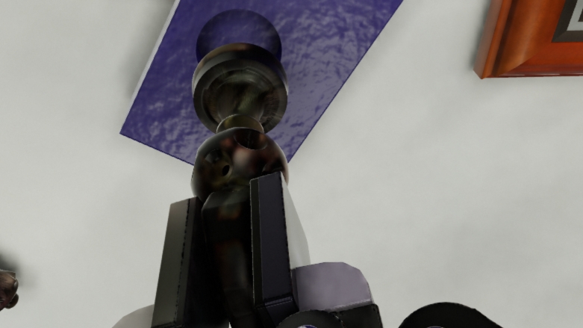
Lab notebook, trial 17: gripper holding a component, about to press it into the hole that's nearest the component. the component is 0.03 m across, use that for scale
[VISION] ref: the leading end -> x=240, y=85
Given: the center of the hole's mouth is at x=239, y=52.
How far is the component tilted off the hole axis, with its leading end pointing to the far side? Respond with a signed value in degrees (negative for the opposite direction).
-5

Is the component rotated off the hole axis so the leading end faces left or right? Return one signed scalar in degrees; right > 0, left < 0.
1

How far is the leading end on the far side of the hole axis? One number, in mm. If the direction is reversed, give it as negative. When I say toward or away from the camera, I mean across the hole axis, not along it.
-2

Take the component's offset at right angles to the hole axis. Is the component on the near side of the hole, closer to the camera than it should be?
Yes

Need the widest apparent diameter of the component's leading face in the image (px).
95

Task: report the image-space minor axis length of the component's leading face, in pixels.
84

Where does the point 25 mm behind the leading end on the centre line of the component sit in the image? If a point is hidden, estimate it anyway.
x=240, y=132

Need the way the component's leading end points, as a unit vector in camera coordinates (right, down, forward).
[-0.03, -0.70, 0.71]

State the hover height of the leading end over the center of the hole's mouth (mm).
31

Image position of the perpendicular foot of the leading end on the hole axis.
x=239, y=91
